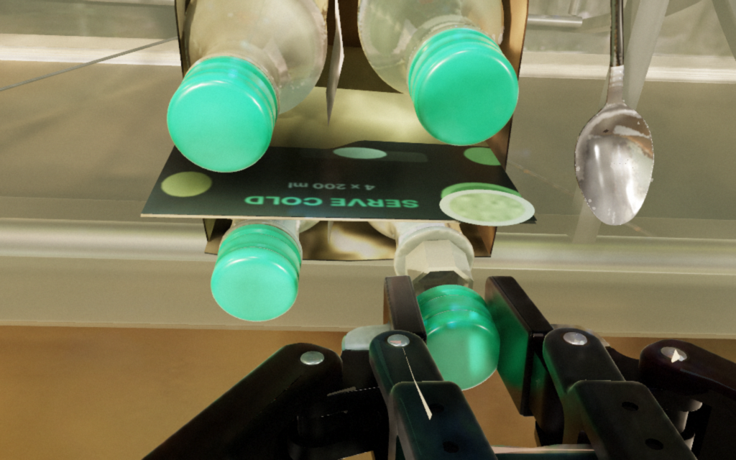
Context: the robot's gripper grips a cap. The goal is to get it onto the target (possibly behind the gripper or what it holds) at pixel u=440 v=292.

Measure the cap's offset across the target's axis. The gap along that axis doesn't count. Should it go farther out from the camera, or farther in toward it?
Farther in toward the camera, 4 mm.
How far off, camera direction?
4 mm too far from the camera.
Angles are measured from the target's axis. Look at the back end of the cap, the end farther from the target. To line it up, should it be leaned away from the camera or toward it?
Away
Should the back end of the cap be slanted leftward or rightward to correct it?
It should be slanted leftward.
